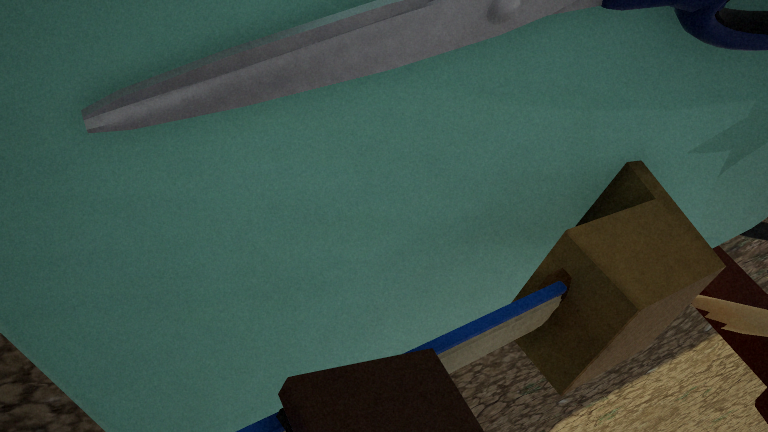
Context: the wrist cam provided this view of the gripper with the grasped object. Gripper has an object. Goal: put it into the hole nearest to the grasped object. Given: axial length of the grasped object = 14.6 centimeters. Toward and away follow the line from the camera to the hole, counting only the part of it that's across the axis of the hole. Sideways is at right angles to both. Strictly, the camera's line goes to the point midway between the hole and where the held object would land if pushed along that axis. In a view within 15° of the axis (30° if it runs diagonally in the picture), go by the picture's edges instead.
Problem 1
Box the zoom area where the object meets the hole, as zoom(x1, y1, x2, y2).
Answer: zoom(410, 200, 590, 380)
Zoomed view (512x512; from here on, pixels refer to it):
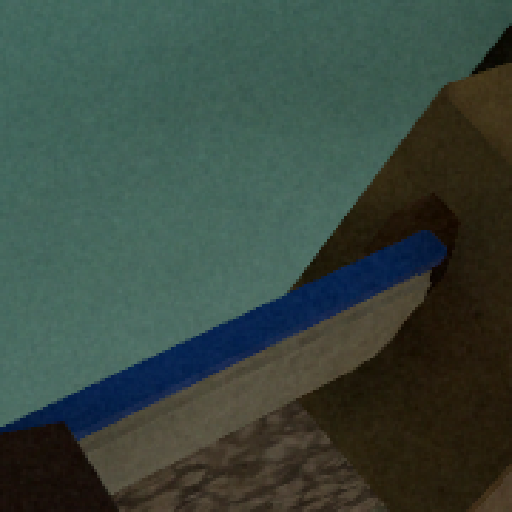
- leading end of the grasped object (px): (404, 289)
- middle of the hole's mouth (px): (399, 267)
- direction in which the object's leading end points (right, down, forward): [0.72, -0.21, 0.66]
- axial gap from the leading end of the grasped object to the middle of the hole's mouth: 0.001 m
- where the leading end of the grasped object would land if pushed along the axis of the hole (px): (411, 286)
